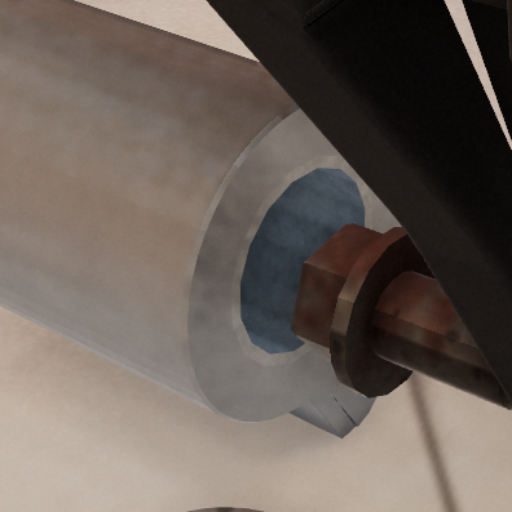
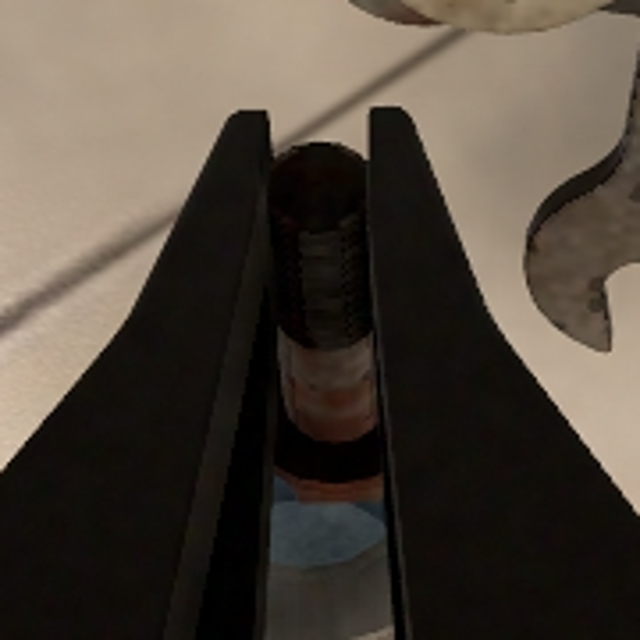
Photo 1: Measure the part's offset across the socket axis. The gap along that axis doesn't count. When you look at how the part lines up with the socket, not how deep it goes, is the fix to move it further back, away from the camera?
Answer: Yes

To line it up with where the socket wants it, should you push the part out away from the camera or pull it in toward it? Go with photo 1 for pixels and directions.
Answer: Push out

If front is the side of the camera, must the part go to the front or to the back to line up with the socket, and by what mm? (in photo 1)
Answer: To the back, 3.6 mm.

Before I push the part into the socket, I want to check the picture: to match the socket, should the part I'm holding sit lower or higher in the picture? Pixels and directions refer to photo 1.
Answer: higher

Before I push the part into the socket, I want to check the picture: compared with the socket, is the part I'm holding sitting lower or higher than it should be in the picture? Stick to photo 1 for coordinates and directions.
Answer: lower
